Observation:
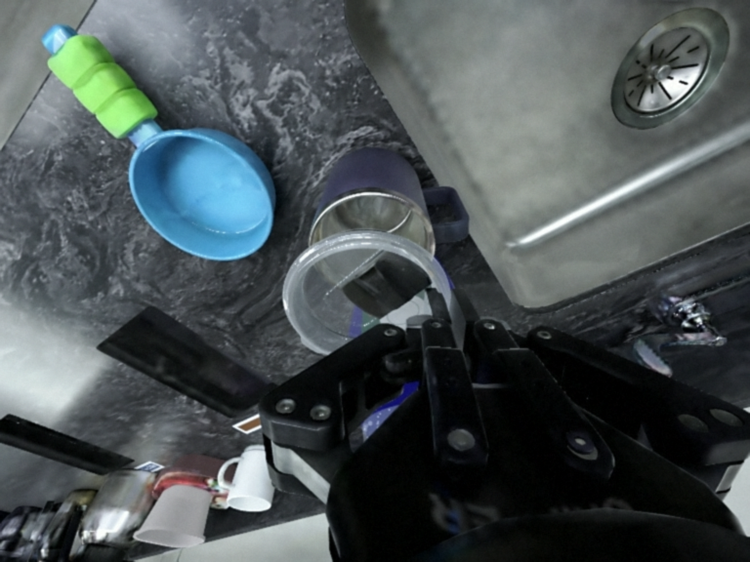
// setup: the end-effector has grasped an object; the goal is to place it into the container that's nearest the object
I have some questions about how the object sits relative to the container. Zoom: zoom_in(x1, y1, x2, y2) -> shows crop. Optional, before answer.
zoom_in(230, 130, 520, 420)
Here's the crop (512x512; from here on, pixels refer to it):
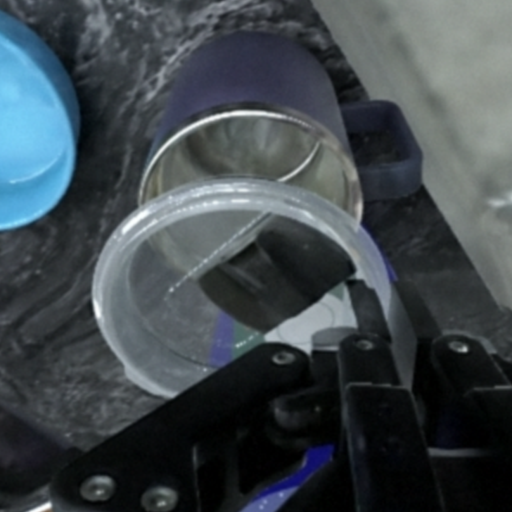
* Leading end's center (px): (242, 281)
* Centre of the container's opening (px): (250, 216)
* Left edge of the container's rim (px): (145, 212)
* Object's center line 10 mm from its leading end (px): (242, 302)
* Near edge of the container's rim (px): (253, 118)
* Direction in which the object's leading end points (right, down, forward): [0.01, -0.60, 0.80]
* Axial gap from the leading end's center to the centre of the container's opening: 51.6 mm
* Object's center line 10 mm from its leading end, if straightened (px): (242, 302)
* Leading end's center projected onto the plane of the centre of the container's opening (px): (246, 197)
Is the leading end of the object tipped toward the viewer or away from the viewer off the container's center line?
Away
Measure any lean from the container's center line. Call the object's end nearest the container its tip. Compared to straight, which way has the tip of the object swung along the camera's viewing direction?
Away from the camera
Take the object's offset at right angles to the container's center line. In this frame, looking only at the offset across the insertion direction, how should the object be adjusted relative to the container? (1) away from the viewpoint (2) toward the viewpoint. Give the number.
1
